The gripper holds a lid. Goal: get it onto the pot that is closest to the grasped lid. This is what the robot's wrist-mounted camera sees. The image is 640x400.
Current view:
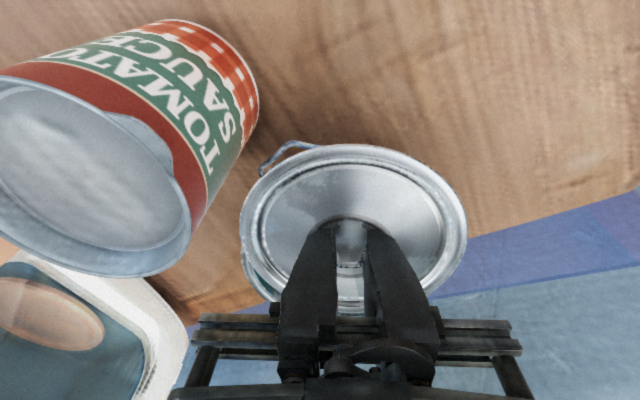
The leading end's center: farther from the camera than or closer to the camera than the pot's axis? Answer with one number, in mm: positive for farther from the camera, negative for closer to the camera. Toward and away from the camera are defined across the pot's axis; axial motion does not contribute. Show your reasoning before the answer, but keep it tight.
Leading end at [349, 242], pot at [339, 271]
Gap along the axis ≈ 2.0 mm
Pushed straight on, it lands at [349, 239]
Its miss has a component of 32.3 px closer to the camera
Scale that way ≈ 1.44 px/mm
Offset = 32.3 / 1.44 = 22.4 mm
=> -22.4
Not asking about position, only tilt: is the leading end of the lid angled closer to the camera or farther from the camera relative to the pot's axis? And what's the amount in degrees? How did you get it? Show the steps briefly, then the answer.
Leading end at [349, 242]
10 mm back along its center line: [349, 258]
If it were straight, that would be at [349, 258]
The difference has a component of 0.1 px closer to the camera
At about 1.6 px/mm, that's 0.1 / 1.6 = 0.1 mm
Its rear end leans asin(0.1 / 10) = 1° that way, so its leading end points farther from the camera
=> Farther, 1°
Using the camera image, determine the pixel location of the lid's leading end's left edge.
[242, 237]
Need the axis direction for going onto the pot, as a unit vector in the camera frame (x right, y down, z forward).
[0.08, -0.60, 0.80]
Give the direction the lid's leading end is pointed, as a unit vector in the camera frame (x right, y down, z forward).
[0.09, -0.59, 0.80]
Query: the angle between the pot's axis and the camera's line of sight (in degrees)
49°
